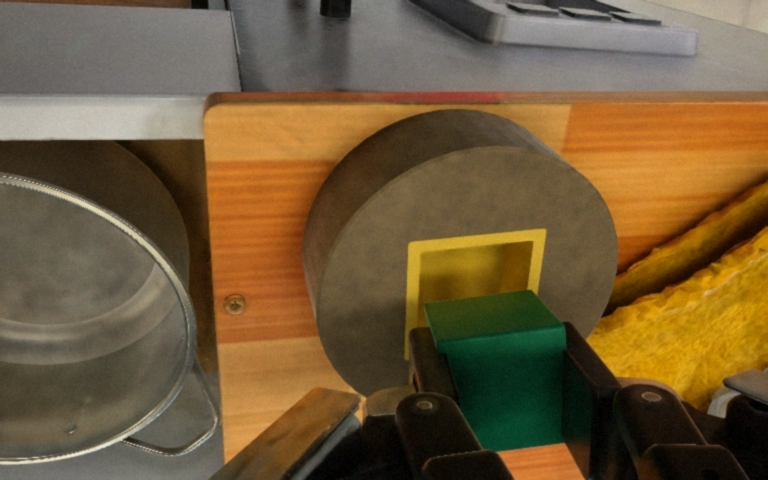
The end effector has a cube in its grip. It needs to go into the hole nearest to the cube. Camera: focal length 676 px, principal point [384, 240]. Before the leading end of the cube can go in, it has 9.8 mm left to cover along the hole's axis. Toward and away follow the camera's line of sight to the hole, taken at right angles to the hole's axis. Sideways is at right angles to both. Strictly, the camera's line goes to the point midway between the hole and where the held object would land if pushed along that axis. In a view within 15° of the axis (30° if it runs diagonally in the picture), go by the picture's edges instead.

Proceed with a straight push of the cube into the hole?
Not yet. Tilt the cube's rear end 19° away from the viewer, pivoting on its leading end. Roll it 5° clockwise, as seen from its rear end. Move the cube 5 mm to the right and 9 mm toward the viewer. Then slide it straight in.
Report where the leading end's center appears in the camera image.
[482, 346]
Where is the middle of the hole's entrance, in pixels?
[473, 296]
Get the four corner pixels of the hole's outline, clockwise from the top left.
[420, 252], [533, 240], [520, 335], [416, 349]
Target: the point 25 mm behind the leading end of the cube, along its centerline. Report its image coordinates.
[502, 385]
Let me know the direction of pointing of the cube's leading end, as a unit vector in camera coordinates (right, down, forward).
[-0.04, -0.21, 0.98]
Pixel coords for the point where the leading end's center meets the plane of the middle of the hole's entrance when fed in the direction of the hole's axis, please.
[470, 325]
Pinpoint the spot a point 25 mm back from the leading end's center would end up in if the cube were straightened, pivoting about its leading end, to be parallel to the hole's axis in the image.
[519, 410]
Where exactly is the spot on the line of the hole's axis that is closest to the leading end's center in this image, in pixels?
[486, 316]
